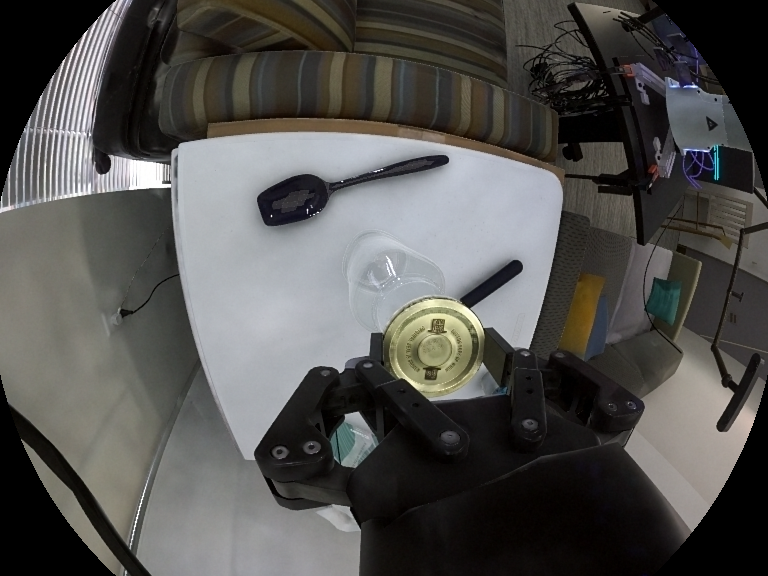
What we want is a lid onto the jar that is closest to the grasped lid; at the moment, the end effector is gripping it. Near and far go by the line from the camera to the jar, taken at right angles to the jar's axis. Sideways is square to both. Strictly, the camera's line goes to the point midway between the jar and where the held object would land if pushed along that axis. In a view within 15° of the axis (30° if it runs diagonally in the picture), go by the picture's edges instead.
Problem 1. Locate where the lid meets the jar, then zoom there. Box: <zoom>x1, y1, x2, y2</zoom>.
<zoom>340, 250, 520, 430</zoom>
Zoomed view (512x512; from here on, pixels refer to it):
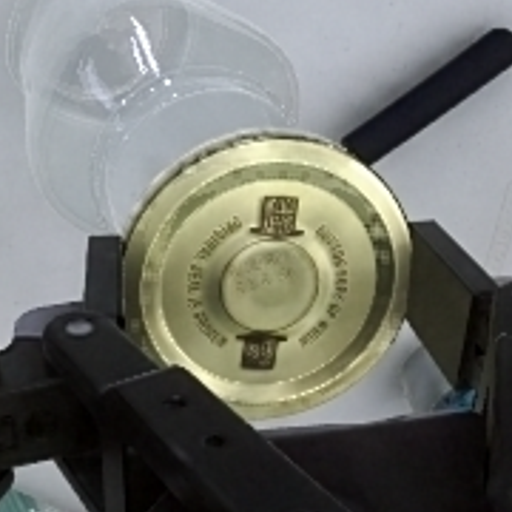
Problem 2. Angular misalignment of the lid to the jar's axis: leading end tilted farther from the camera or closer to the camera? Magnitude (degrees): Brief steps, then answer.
If it were straight, the lid would be seen about 40° from end-on
It's seen about 23° from end-on
Its tail end leans 40 - 23 = 17° closer to the camera, so its leading end points farther from the camera
=> farther, 17°
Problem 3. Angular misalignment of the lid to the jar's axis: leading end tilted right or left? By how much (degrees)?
right, 3°
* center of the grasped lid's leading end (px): x=262, y=271
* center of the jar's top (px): x=210, y=190
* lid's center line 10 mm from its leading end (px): x=270, y=287
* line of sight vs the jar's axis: 33°
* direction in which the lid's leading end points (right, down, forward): [-0.01, -0.15, 0.99]
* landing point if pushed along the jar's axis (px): x=206, y=190
